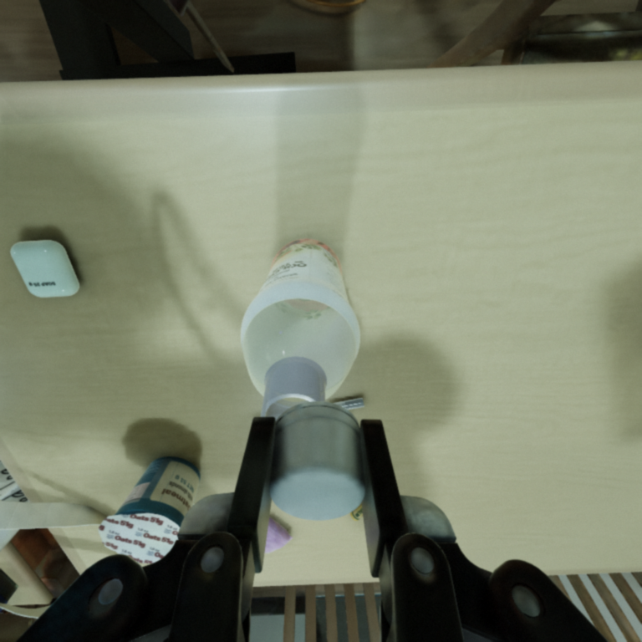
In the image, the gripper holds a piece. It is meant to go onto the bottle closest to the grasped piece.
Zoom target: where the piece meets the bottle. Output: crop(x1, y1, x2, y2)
crop(230, 380, 410, 560)
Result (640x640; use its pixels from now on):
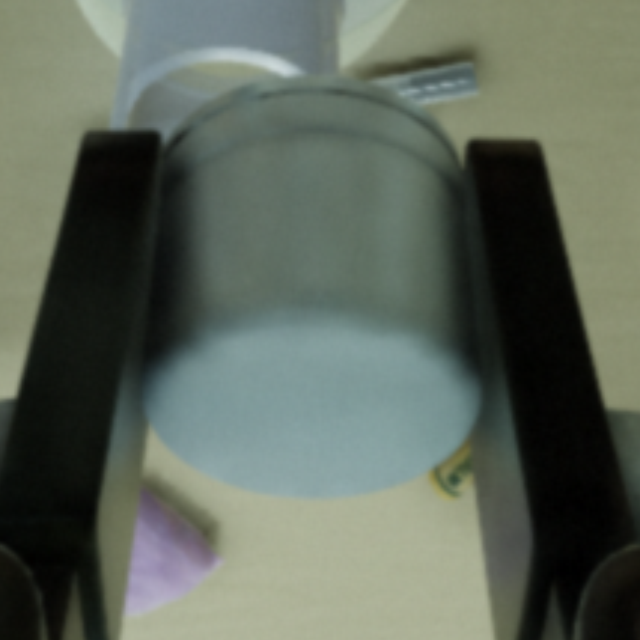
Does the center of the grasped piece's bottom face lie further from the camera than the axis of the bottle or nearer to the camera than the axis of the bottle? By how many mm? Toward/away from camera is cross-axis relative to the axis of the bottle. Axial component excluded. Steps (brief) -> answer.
Leading end at (308, 178), bottle at (227, 142)
Gap along the axis ≈ 3.6 mm
Pushed straight on, it lands at (308, 153)
Its miss has a component of 9.0 px further from the camera
Scale that way ≈ 7.18 px/mm
Offset = 9.0 / 7.18 = 1.3 mm
Final answer: further, 1.3 mm
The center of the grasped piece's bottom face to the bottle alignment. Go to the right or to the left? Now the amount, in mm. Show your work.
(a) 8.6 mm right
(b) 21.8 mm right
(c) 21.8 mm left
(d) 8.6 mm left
Leading end at (308, 178), bottle at (227, 142)
Gap along the axis ≈ 3.6 mm
Pushed straight on, it lands at (308, 153)
Its miss has a component of 81.1 px to the right
Scale that way ≈ 9.46 px/mm
Offset = 81.1 / 9.46 = 8.6 mm
Final answer: d
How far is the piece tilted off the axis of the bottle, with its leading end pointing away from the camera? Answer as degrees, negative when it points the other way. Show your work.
If it were straight, the piece would be seen about 45° from end-on
It's seen about 52° from end-on
Its tail end leans 52 - 45 = 7° further from the camera, so its leading end points nearer to the camera
Final answer: -7
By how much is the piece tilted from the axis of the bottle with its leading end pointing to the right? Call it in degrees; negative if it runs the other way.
1
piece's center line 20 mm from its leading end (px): (306, 369)
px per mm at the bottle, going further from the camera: 7.2
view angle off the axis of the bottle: 44 deg
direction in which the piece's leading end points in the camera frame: [0.00, -0.52, 0.85]
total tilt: 6 deg
